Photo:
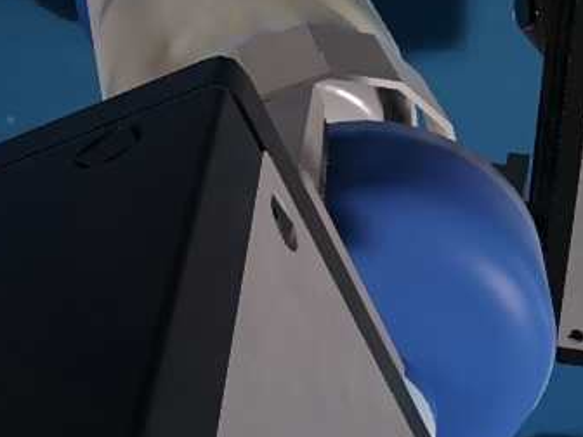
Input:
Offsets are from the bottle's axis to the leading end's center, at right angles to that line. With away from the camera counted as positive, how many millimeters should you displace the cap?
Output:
2.1 mm
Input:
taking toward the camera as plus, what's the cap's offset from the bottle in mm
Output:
+2.1 mm
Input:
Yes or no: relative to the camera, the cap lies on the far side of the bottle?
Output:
No
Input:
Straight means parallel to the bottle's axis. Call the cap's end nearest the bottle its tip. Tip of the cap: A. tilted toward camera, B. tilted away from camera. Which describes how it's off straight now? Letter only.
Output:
B
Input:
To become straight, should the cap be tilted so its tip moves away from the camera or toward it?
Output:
It should be tilted so its tip moves toward the camera.
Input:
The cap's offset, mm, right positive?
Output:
1.0 mm
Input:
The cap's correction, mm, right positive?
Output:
-1.0 mm
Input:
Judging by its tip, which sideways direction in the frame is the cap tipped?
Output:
Right
